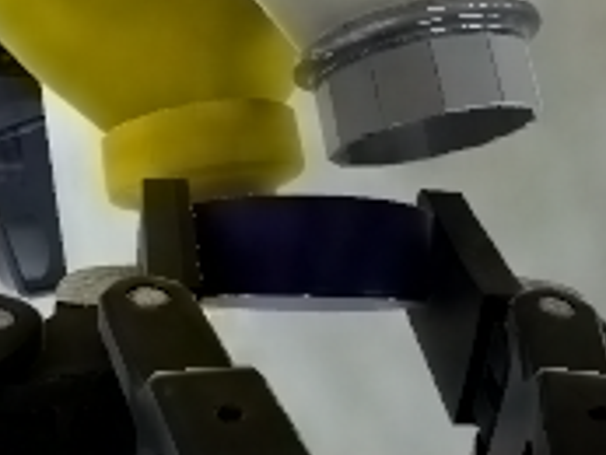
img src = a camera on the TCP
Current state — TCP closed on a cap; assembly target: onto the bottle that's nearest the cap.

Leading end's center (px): [305, 215]
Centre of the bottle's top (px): [437, 138]
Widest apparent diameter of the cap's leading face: 252 px
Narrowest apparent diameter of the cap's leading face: 38 px
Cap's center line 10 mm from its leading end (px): [304, 277]
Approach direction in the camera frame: [-0.16, -0.96, 0.23]
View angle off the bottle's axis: 78°
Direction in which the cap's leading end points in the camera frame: [0.04, -0.98, 0.19]
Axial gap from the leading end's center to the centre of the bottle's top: 6.6 mm
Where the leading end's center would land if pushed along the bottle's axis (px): [297, 174]
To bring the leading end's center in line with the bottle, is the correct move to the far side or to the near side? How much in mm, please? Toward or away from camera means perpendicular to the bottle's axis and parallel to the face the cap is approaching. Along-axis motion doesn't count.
Unclear from this view: somewhere between 11.0 mm to the near side and 0.0 mm. I'd look again from closer, or from another side.
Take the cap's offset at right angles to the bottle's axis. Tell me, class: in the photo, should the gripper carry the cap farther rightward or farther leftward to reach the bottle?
It should carry it farther rightward.
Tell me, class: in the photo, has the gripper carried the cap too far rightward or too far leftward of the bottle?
It has carried it too far leftward.
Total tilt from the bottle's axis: 12°
